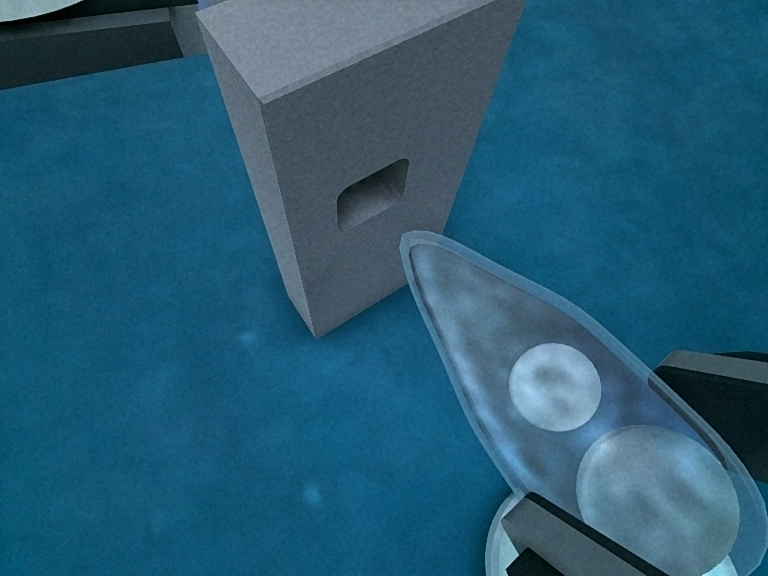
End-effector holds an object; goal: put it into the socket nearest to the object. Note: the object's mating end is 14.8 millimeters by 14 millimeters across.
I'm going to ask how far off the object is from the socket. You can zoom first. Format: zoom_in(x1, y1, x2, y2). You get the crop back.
zoom_in(150, 90, 570, 510)
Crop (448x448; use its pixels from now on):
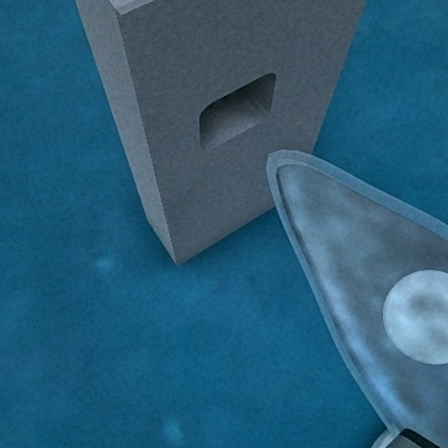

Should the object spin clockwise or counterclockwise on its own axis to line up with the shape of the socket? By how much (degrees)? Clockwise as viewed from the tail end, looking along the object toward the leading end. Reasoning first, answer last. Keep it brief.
Across its leading end, its midline runs from (265, 167) to (283, 152)
Matched to the socket, that would run from (265, 165) to (283, 153)
So it's rolled about 19° counterclockwise
Answer: clockwise, 19°

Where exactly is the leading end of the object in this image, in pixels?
(274, 159)

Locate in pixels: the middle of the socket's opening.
(237, 113)

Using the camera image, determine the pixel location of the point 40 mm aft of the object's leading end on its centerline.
(407, 308)

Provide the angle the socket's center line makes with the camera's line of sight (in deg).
64°

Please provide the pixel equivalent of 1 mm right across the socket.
4.6

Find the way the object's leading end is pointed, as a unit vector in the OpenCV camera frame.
[-0.61, -0.73, 0.29]

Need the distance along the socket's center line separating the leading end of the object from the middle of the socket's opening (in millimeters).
13.8 mm

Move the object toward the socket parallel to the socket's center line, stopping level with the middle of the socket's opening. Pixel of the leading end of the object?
(238, 112)

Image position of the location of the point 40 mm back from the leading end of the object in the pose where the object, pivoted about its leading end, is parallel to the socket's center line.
(396, 317)

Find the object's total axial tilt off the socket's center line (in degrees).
4°
